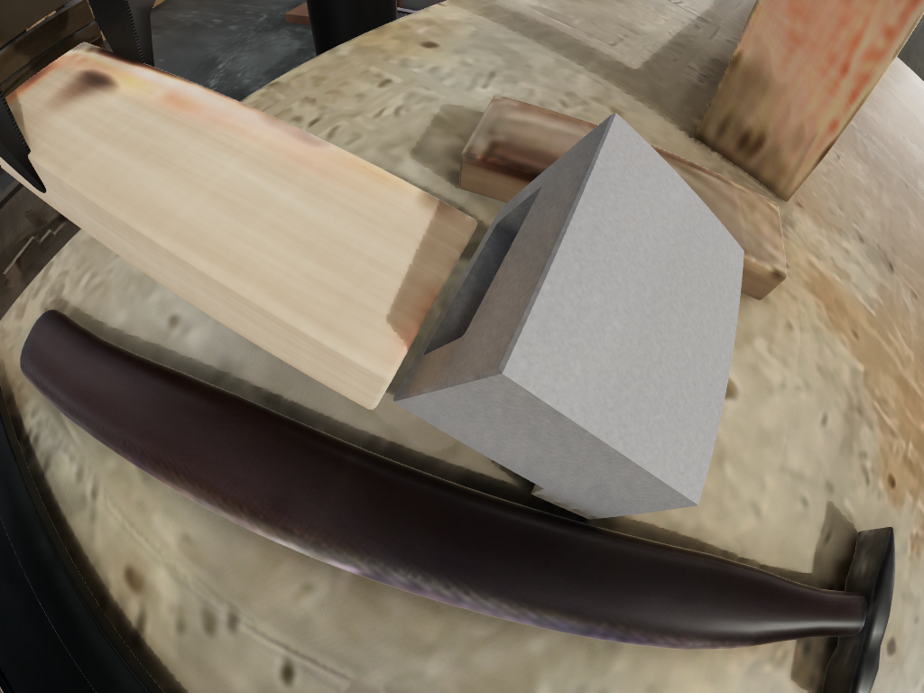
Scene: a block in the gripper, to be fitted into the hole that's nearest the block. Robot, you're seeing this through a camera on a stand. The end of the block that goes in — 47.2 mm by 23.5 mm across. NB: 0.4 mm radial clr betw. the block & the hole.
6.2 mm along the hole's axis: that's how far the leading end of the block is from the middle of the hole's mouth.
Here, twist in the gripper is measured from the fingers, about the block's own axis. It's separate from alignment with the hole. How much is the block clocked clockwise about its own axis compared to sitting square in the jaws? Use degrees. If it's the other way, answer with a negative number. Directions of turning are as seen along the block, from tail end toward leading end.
2
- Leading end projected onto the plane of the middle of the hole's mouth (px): [448, 328]
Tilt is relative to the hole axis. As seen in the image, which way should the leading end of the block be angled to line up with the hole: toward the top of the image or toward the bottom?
bottom
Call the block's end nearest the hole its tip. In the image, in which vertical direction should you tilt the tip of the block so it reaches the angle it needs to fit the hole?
Down
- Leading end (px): [427, 314]
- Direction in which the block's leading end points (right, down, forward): [0.87, 0.48, 0.12]
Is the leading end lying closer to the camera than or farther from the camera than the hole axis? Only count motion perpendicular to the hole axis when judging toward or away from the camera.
Closer
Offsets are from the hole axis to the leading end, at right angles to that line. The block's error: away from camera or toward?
Toward the camera.
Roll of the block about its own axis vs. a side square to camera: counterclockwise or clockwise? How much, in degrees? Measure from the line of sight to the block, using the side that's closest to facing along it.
Counterclockwise, 32 degrees
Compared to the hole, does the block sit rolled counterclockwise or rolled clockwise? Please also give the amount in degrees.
Counterclockwise, 9 degrees
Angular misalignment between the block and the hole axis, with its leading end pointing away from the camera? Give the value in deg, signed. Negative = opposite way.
-8
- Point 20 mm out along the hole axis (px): [418, 221]
